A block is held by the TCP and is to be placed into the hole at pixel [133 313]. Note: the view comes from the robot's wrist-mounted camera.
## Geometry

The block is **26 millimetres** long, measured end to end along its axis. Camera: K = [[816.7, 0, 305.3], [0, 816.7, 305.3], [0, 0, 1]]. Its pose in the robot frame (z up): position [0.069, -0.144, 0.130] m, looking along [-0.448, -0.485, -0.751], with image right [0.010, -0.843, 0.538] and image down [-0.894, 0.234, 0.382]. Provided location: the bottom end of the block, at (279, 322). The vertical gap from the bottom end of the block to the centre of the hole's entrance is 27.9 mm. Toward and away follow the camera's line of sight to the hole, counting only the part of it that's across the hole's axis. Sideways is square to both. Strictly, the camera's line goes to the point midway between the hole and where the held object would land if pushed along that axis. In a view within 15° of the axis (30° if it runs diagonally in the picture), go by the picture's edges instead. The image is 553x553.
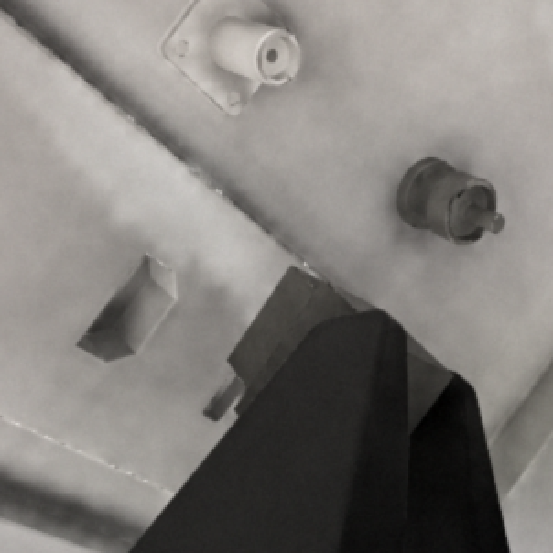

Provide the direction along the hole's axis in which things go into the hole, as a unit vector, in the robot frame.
[0.00, 0.00, -1.00]

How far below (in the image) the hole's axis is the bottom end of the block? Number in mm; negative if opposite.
-13.7

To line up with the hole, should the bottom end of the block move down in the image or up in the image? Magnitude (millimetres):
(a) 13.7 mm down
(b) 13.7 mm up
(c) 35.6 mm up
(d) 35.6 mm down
a

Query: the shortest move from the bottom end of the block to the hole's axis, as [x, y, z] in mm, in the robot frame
[-7.7, 11.3, 0.0]

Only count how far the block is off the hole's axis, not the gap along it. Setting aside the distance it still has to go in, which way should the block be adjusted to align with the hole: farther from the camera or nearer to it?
Nearer

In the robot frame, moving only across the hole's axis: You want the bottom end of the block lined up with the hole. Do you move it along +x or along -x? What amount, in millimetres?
-x, 7.7 mm

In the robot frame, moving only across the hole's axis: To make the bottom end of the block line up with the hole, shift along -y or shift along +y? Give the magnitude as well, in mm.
+y, 11.3 mm

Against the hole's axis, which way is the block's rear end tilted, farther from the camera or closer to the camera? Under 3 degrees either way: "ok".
ok

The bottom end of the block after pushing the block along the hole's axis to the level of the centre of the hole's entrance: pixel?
(193, 256)
